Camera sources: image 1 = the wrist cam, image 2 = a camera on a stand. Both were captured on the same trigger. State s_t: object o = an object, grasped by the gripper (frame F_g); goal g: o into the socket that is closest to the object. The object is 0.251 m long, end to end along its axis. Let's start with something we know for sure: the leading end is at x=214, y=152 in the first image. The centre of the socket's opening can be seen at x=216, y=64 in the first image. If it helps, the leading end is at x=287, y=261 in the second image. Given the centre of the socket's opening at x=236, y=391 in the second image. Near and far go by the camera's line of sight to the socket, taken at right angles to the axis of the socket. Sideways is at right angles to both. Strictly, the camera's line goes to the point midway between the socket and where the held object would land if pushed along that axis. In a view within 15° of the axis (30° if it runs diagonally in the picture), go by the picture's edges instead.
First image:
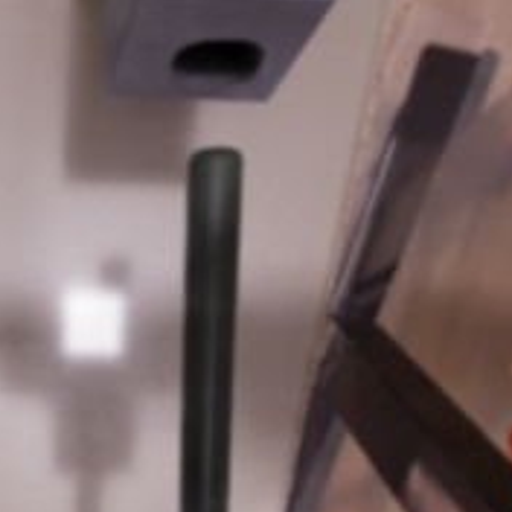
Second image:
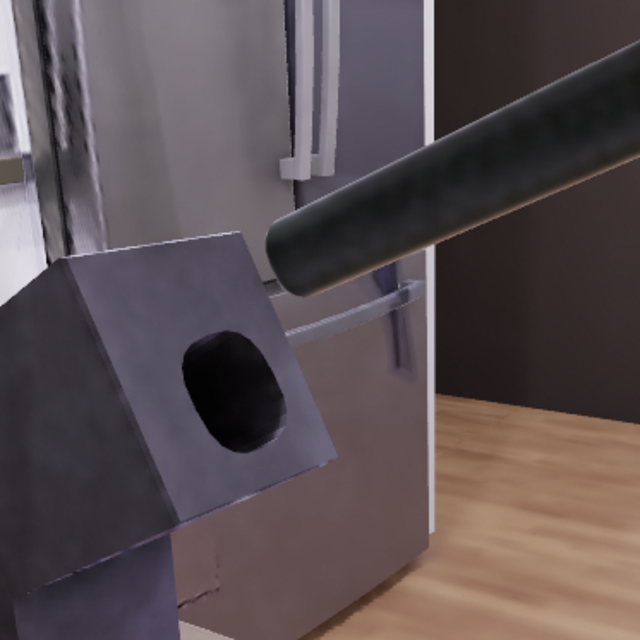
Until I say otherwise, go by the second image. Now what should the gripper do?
Tilt the object's tail end 7 degrees toward the top of the picture, pivoting on its leading end. Move the object 8 mm toward the bottom of the picture. Then push it straight in.
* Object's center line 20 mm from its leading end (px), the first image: x=209, y=309
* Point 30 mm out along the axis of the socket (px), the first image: x=207, y=287
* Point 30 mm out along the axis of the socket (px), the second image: x=458, y=268
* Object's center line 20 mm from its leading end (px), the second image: x=464, y=180
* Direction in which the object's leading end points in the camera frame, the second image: [-0.73, 0.20, 0.66]
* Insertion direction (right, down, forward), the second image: [-0.67, 0.29, 0.69]
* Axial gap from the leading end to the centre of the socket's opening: 15 mm
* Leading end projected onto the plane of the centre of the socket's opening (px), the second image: x=193, y=322
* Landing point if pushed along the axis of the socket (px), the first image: x=219, y=33
